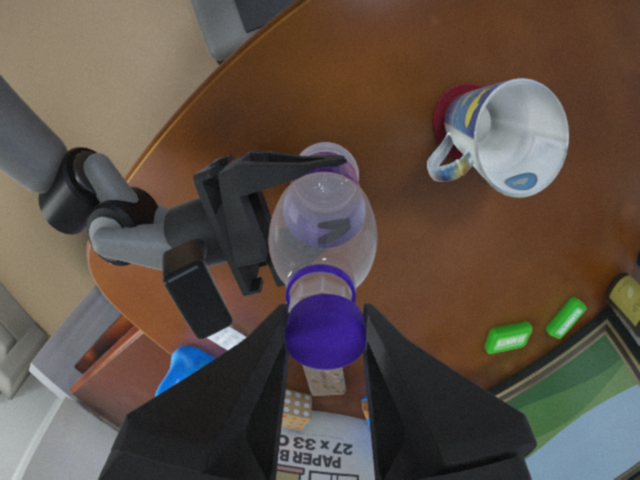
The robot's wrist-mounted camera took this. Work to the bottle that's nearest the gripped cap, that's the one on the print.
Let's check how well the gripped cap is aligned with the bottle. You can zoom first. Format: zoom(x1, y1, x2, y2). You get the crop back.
zoom(270, 230, 420, 380)
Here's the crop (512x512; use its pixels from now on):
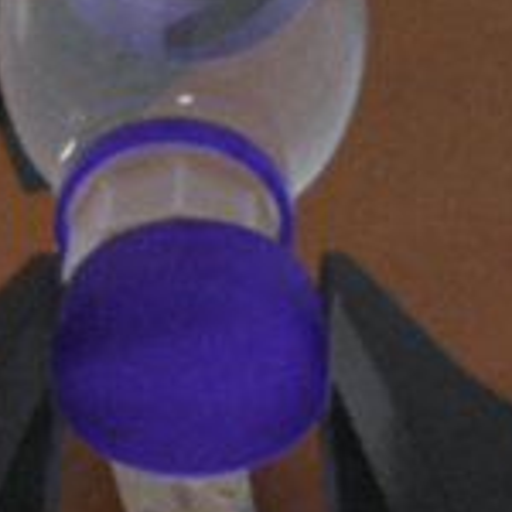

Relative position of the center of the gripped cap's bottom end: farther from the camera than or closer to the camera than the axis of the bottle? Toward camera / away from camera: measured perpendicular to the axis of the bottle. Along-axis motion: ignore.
farther

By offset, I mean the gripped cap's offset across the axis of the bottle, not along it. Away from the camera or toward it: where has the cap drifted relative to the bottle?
Away from it

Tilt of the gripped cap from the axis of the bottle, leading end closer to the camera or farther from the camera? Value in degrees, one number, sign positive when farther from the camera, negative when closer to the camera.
2

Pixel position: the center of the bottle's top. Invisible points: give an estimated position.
[171, 289]

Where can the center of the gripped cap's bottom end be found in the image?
[190, 322]

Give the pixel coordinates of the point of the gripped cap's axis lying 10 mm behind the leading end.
[190, 384]

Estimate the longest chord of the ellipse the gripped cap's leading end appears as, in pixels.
263

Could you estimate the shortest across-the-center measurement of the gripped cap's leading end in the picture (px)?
195

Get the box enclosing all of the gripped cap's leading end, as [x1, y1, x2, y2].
[58, 217, 321, 411]

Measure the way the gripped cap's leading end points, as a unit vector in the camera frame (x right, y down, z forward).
[0.01, -0.43, 0.90]

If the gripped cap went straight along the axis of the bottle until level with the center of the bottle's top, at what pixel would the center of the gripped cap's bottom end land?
[190, 306]

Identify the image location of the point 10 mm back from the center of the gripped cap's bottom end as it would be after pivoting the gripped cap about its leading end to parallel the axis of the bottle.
[188, 387]
